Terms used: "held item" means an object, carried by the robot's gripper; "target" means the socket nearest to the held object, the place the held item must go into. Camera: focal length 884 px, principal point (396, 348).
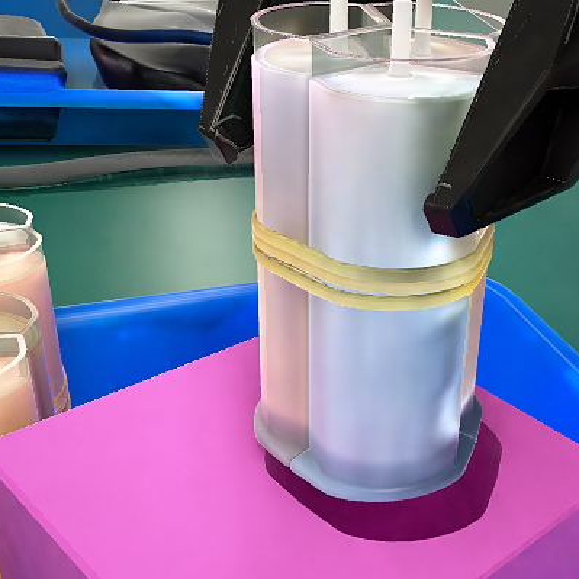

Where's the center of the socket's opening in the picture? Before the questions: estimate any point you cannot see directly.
(387, 455)
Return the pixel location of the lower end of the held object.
(371, 424)
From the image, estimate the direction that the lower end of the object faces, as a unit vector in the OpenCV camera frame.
[-0.05, 0.85, 0.53]
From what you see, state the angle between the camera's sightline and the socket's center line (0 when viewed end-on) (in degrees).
52
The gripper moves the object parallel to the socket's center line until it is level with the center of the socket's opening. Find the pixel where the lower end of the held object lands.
(371, 431)
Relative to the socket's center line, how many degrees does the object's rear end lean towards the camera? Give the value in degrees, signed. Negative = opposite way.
1
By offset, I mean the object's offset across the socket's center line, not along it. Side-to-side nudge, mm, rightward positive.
3.0 mm
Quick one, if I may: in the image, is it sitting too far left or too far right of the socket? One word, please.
left
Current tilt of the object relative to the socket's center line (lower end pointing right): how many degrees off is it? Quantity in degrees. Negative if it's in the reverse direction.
1
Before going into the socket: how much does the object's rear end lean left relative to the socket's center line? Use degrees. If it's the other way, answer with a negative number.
1
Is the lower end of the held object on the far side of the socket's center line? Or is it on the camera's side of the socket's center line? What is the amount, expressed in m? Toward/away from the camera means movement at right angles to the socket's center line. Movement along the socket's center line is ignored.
0.0061 m to the far side
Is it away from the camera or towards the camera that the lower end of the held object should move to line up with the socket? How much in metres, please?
0.0061 m towards
